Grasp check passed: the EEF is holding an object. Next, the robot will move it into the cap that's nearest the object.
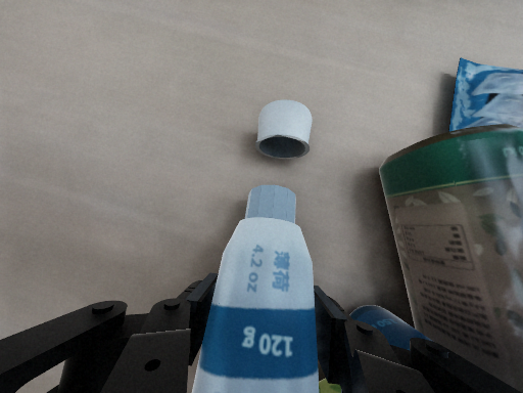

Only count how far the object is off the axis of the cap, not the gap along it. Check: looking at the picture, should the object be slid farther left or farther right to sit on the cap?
Farther right
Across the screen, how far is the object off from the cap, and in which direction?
3.0 mm to the left
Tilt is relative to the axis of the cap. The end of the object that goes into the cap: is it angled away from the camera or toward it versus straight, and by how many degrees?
Away from the camera, 19°
